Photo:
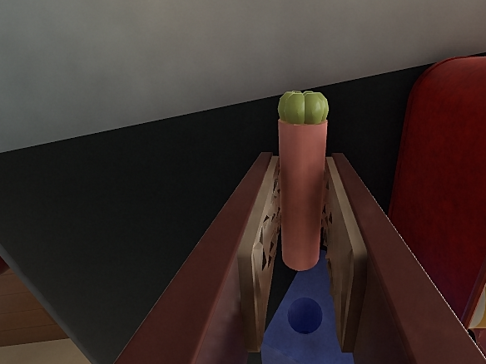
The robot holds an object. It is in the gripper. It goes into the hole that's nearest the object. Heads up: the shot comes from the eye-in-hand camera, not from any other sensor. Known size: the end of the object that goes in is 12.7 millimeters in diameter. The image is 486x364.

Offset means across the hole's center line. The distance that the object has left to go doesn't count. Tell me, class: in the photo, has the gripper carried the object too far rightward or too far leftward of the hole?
It has carried it too far leftward.
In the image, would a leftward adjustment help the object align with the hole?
No
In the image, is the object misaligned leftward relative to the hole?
Yes
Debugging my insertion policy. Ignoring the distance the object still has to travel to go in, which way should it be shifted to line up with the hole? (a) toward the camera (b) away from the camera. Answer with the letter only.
b
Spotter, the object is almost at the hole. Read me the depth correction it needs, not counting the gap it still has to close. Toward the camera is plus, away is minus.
-2 mm
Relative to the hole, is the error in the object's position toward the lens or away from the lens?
Toward the lens
